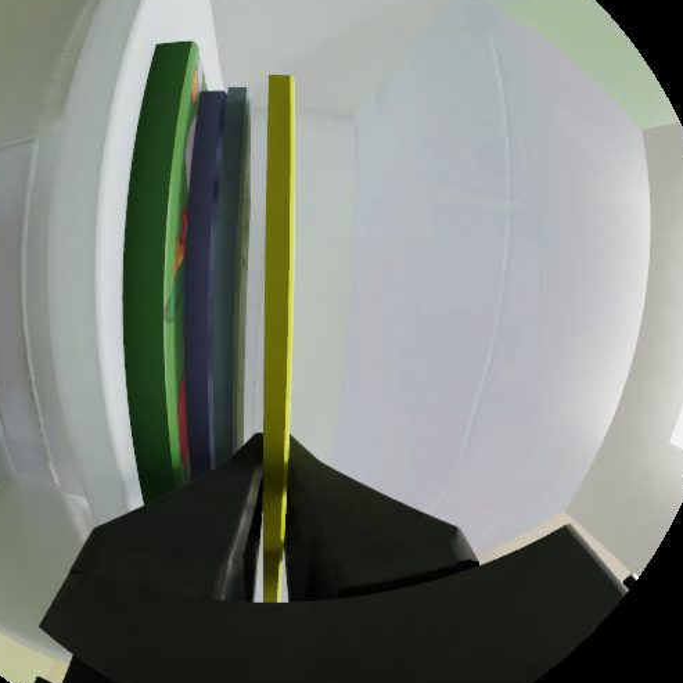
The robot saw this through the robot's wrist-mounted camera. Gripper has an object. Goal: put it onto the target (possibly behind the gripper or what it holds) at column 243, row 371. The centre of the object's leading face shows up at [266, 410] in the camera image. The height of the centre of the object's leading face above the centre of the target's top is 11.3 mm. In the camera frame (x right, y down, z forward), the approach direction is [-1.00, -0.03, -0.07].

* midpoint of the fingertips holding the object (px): [272, 447]
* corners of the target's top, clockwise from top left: [252, 87], [243, 617], [243, 457], [250, 203]
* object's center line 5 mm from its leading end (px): [276, 410]
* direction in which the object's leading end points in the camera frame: [-1.00, -0.01, -0.01]
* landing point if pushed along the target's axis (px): [243, 410]
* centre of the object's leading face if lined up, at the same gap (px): [267, 372]
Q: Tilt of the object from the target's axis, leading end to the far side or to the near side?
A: far side
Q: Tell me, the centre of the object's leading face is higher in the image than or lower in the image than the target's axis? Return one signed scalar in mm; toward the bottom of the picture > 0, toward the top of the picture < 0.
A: 18.8
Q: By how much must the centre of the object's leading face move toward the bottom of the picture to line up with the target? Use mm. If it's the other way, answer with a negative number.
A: -18.8
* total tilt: 4 degrees
